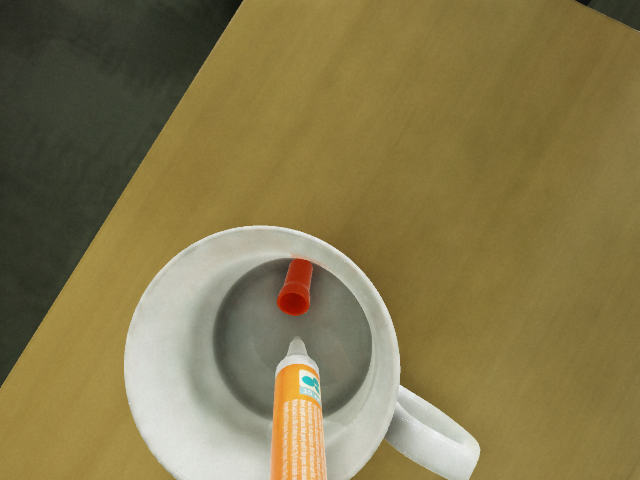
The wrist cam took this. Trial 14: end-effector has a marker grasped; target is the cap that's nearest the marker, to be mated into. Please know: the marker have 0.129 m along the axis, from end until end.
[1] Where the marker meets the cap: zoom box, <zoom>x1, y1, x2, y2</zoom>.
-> <zoom>230, 290, 360, 420</zoom>
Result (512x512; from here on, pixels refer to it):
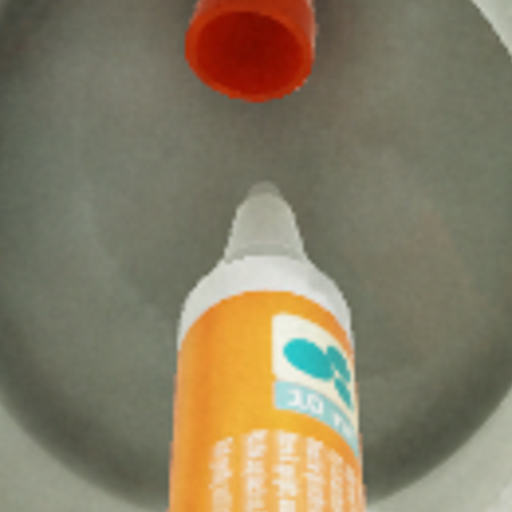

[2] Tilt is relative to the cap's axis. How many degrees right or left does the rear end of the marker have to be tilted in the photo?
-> 6° left.

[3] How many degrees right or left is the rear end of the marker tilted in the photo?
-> 6° right.

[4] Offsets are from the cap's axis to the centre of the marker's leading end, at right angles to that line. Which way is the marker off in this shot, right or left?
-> It's off to the right.

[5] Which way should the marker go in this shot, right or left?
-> It should go left.

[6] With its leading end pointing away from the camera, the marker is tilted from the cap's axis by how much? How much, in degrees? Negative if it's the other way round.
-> 17

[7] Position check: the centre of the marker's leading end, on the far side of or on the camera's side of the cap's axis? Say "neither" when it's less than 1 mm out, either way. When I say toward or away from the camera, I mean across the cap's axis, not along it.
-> Far side

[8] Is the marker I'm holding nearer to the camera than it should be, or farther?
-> It's farther than it should be.
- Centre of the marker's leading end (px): (264, 193)
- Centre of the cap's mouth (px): (248, 53)
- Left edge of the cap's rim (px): (195, 42)
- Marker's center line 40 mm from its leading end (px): (266, 430)
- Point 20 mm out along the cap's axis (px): (222, 177)
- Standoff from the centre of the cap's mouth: 19.3 mm
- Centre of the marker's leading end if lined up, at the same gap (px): (223, 172)
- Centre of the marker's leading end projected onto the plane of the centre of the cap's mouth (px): (286, 72)
